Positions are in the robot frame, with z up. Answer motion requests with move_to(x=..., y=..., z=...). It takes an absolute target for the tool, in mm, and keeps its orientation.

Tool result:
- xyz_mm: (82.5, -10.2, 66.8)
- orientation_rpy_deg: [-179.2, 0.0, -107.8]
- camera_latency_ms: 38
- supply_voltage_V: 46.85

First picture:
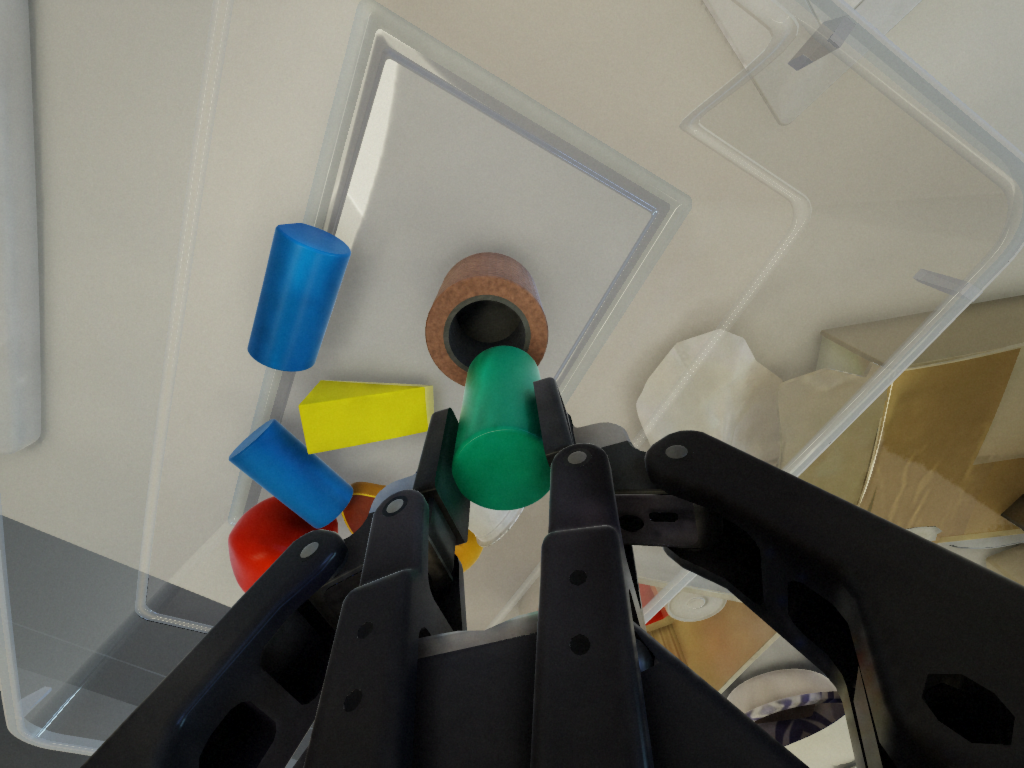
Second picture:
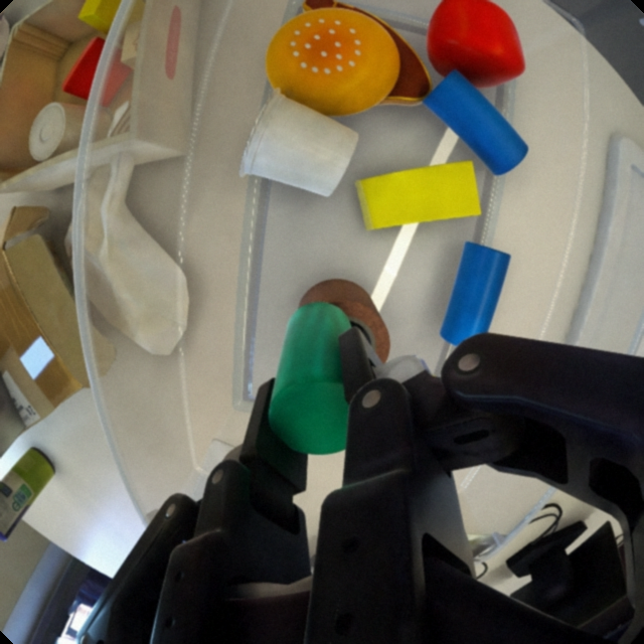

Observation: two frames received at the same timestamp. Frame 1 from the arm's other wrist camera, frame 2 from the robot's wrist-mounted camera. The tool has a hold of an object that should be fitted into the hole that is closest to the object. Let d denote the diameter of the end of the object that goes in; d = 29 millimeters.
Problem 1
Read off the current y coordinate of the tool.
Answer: -10.2
